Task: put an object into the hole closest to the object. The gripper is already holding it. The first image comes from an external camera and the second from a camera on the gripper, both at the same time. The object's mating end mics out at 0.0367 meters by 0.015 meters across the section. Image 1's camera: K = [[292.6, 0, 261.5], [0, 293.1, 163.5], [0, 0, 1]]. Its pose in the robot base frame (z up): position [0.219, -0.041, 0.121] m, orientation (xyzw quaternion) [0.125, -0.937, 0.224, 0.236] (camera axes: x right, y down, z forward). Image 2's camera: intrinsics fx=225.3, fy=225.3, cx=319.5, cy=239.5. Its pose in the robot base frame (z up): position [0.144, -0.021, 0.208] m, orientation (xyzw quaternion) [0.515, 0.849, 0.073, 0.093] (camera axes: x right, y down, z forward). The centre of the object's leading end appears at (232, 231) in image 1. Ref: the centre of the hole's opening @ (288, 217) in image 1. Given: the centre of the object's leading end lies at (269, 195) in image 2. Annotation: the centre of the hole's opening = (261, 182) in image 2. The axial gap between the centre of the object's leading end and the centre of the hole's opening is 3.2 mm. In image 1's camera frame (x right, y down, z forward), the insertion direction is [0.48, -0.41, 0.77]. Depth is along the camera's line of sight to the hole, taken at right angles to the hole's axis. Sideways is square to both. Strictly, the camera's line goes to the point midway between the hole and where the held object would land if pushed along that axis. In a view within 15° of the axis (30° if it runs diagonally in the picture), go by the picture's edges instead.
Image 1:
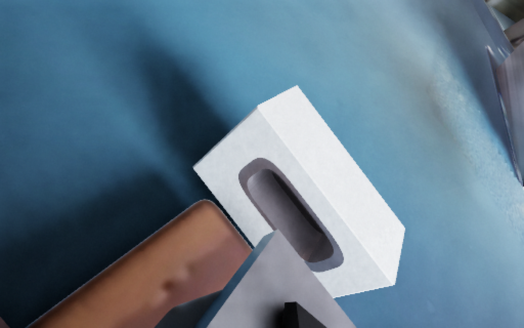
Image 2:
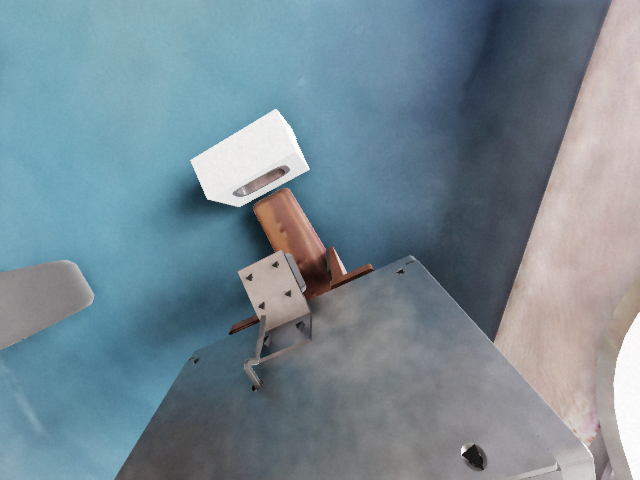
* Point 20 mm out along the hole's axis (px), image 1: (260, 255)
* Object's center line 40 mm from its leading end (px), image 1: (145, 318)
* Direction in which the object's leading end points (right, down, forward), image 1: [0.59, -0.51, 0.62]
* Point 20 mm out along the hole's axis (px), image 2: (272, 206)
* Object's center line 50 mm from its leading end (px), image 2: (297, 246)
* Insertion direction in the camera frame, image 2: [-0.42, -0.91, 0.06]
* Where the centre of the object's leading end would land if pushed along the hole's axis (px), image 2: (268, 192)
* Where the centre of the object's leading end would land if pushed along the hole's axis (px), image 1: (236, 226)
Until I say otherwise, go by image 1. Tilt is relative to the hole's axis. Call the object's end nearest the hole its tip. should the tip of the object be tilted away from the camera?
yes
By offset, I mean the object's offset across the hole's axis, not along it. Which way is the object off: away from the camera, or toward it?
away
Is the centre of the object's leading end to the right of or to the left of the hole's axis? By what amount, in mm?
Left, 12.1 mm
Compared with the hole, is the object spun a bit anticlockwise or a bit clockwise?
clockwise
